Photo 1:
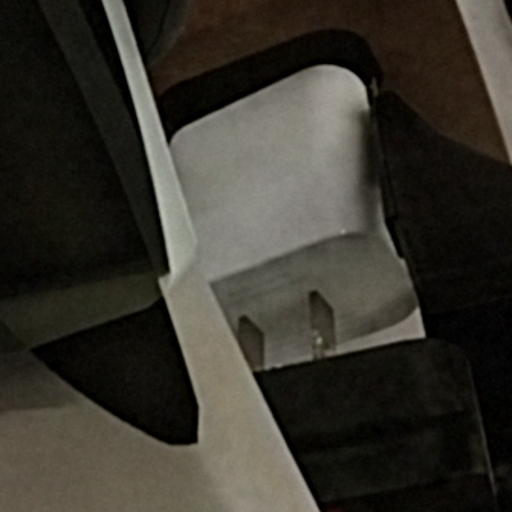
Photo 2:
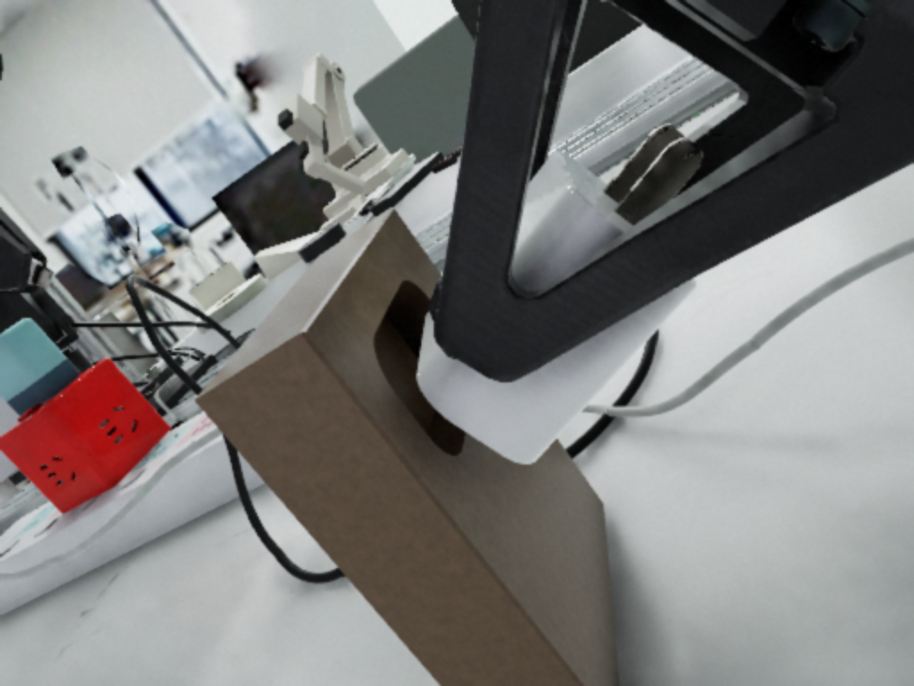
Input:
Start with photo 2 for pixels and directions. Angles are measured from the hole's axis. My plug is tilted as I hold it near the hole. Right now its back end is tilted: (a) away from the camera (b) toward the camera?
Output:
b
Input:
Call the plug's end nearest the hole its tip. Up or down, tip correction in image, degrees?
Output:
Up 19°
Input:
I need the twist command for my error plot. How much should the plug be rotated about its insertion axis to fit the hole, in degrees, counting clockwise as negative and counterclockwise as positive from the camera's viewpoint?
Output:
-4°
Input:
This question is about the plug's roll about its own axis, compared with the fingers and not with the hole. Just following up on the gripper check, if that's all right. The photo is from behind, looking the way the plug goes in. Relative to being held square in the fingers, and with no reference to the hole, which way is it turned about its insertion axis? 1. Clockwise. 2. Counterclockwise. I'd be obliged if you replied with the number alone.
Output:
2
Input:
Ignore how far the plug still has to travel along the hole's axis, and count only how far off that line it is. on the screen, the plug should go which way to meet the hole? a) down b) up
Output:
b
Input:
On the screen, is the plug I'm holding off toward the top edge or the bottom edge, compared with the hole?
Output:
bottom
